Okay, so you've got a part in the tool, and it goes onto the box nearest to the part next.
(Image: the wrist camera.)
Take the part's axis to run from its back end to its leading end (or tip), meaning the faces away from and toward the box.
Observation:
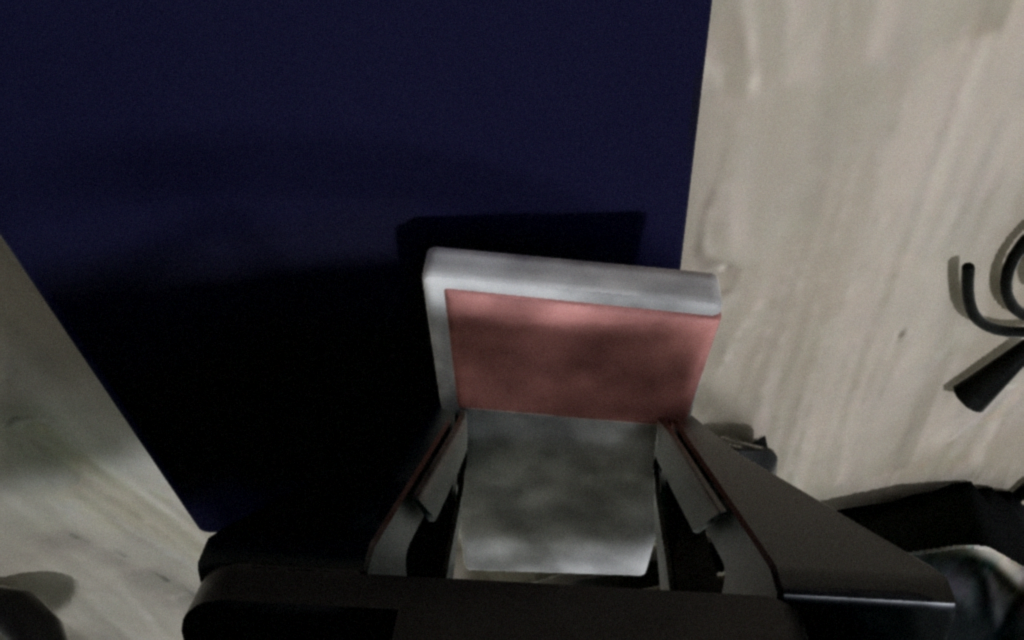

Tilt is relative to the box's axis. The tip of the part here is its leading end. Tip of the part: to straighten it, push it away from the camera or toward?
Toward
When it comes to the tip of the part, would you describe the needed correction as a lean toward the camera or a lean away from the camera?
Toward
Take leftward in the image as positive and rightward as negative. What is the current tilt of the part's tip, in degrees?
-15°
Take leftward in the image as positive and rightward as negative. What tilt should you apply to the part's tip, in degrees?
15°
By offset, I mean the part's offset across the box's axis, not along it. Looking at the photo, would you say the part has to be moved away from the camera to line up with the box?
No
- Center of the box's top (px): [408, 324]
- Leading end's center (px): [569, 422]
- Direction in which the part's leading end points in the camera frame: [0.07, -0.71, 0.70]
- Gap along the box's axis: 21 mm
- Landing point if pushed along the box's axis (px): [546, 345]
